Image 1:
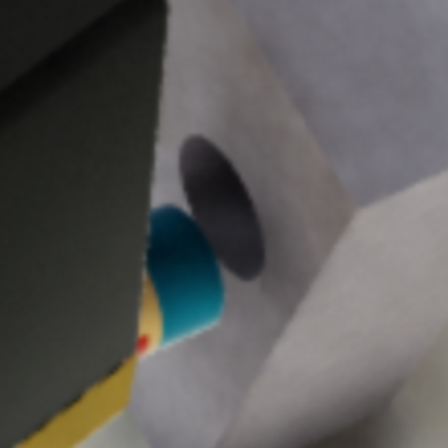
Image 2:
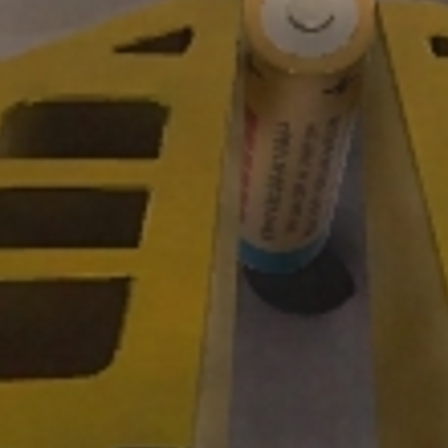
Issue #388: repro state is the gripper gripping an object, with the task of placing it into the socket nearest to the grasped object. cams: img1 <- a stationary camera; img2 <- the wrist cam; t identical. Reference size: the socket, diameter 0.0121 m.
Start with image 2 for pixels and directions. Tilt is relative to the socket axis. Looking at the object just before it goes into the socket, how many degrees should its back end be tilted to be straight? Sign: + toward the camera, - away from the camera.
-3°

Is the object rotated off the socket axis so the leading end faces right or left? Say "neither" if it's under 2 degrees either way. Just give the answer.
neither

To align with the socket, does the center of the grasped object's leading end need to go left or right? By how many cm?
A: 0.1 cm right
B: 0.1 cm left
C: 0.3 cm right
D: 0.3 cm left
C

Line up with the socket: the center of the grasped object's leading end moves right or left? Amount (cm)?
0.3 cm right
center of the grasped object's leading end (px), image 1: (196, 262)
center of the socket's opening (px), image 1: (221, 208)
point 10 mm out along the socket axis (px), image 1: (109, 258)
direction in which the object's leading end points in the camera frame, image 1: [0.81, -0.34, 0.48]
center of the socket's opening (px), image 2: (304, 250)
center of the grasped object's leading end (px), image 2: (274, 221)
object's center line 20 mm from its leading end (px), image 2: (289, 133)
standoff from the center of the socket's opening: 0.4 cm
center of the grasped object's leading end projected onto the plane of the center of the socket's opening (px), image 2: (271, 240)
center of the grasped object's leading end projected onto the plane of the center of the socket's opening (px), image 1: (242, 241)

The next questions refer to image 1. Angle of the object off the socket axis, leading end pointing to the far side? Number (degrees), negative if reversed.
3
